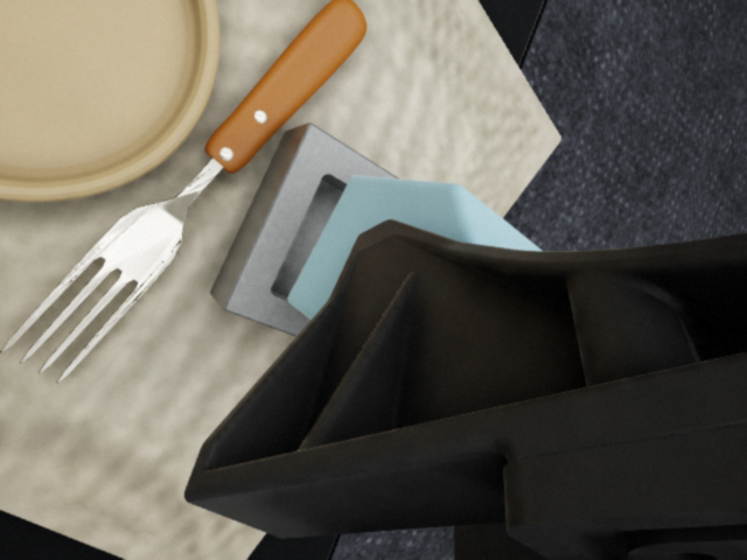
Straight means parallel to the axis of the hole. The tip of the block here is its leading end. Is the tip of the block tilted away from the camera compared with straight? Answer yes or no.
no
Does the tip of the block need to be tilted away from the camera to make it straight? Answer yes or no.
yes
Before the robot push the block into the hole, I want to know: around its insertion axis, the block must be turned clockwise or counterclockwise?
Counterclockwise
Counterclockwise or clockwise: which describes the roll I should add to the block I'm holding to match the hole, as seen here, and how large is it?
Counterclockwise, 3°.
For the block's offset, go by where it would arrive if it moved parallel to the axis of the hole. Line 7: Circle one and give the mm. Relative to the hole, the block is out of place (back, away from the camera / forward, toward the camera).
Forward, toward the camera, 3.3 mm
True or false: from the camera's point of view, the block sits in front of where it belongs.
True
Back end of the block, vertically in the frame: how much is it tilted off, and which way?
3°, down
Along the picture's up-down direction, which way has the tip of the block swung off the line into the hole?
Upward
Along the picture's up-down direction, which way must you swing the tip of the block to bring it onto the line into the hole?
Downward
